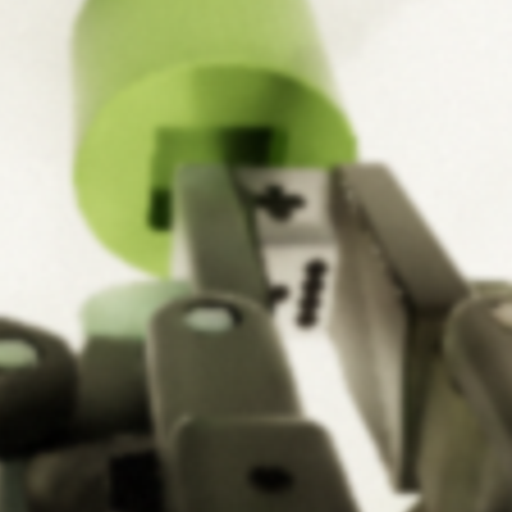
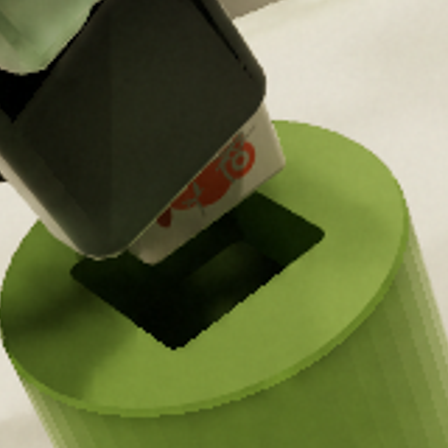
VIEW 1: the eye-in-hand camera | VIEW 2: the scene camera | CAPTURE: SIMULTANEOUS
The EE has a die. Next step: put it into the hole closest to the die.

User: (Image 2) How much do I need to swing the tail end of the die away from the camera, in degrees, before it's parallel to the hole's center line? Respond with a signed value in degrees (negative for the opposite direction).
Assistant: 0
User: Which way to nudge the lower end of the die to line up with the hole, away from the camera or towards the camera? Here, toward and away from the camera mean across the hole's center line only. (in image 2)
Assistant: Towards
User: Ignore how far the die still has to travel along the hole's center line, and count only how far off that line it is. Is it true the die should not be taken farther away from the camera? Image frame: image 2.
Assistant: Yes
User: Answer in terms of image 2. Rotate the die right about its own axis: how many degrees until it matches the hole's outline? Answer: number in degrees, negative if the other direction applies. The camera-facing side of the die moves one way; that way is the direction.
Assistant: +1
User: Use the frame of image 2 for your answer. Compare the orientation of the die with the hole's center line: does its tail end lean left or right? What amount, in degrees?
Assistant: Left, 1°
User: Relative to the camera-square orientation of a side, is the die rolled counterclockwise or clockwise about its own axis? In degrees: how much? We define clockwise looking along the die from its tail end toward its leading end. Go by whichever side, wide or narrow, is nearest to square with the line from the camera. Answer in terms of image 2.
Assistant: Counterclockwise, 23°
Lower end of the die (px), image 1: [260, 212]
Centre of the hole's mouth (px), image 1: [216, 181]
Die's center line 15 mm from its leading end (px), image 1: [278, 290]
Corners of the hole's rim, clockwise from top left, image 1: [155, 125], [289, 128], [274, 233], [146, 230]
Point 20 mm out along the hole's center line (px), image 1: [234, 283]
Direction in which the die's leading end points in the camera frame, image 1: [0.02, -0.51, 0.86]
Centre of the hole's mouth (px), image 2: [193, 253]
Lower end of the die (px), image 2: [173, 188]
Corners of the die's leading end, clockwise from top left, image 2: [58, 207], [191, 111], [293, 168], [153, 273]
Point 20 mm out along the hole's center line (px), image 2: [122, 76]
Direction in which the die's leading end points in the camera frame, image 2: [0.38, 0.73, 0.57]
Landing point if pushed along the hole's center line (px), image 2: [181, 210]
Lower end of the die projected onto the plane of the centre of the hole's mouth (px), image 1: [258, 200]
